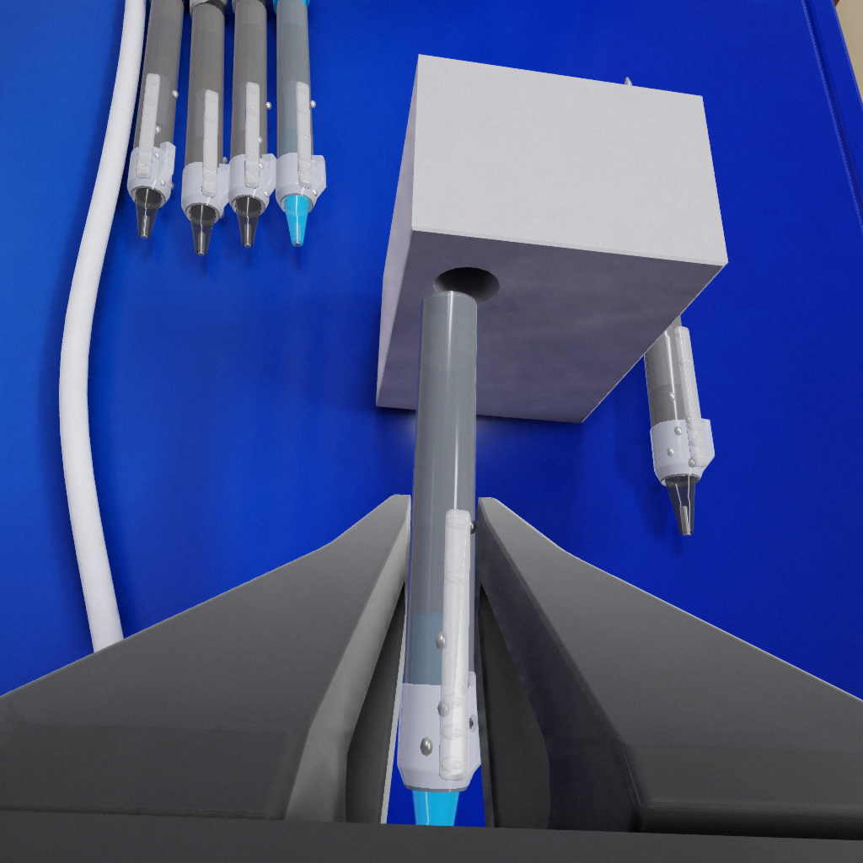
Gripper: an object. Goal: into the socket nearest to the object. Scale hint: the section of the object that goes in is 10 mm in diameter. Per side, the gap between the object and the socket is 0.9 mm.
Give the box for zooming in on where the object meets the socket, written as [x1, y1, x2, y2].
[320, 200, 620, 500]
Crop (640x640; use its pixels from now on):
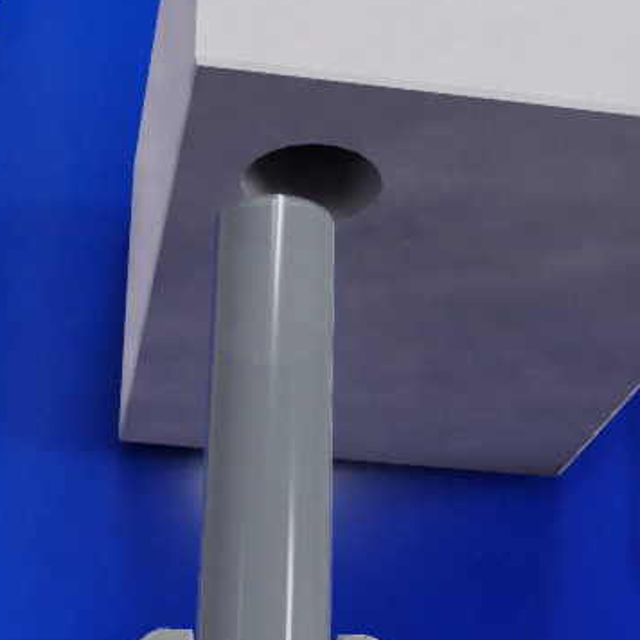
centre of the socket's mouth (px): (311, 185)
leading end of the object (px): (274, 223)
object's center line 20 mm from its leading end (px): (268, 450)
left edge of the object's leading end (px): (214, 223)
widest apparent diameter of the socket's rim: 140 px
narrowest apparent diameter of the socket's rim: 79 px
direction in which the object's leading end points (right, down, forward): [0.03, -0.95, 0.31]
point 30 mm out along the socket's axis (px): (310, 520)
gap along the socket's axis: 3 mm
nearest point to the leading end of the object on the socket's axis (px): (311, 220)
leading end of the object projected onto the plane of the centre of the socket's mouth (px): (275, 188)

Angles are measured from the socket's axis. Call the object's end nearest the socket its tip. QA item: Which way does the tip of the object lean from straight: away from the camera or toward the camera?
The tip leans 4° toward the camera.

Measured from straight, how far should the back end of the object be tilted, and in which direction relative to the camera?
4°, toward the camera
